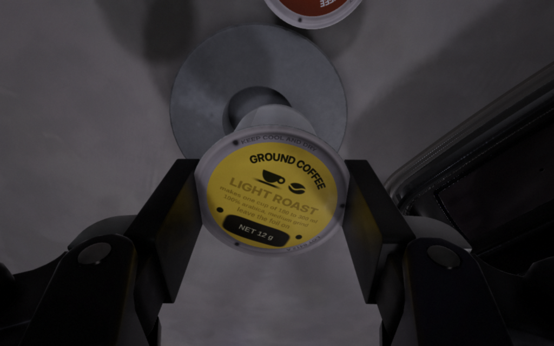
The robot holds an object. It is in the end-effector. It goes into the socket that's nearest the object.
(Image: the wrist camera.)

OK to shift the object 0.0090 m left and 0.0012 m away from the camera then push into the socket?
No. Swing the object's back end 2.8° towards the camera, pivoting on its leading end. Then make that move, and push it straight in.

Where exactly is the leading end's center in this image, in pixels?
(274, 143)

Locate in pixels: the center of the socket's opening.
(258, 123)

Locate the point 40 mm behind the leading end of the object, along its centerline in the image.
(272, 193)

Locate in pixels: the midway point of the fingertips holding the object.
(272, 182)

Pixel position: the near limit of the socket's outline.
(262, 86)

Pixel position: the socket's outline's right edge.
(295, 127)

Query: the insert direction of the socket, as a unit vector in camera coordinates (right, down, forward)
[0.00, -0.47, 0.89]

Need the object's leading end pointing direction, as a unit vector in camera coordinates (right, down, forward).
[0.01, -0.51, 0.86]

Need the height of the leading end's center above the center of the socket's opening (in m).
0.0298 m

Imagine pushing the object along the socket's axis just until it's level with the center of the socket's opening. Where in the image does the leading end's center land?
(275, 123)

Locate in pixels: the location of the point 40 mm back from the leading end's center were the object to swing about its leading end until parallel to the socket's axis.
(274, 188)
